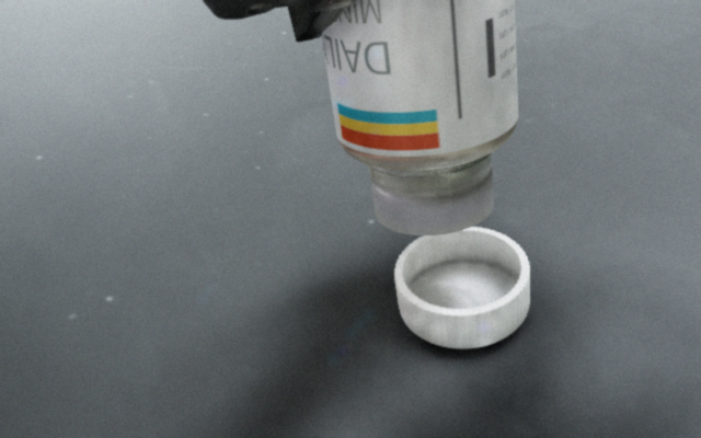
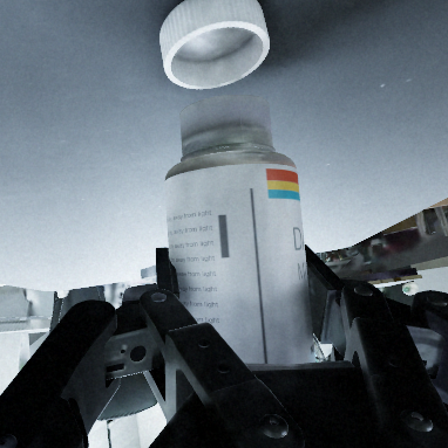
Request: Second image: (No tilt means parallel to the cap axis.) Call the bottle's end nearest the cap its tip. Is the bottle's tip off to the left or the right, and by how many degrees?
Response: The right, 6.4°
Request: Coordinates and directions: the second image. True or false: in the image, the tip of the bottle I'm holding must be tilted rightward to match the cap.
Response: False
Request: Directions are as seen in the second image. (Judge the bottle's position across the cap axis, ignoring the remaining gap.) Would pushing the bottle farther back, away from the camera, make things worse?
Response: Yes
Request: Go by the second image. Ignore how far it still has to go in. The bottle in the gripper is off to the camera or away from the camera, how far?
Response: Away from the camera, 11.6 mm.
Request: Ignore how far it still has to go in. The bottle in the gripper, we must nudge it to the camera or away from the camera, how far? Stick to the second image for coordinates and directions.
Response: To the camera, 11.6 mm.
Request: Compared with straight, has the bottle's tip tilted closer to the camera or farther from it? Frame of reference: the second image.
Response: Closer to the camera.
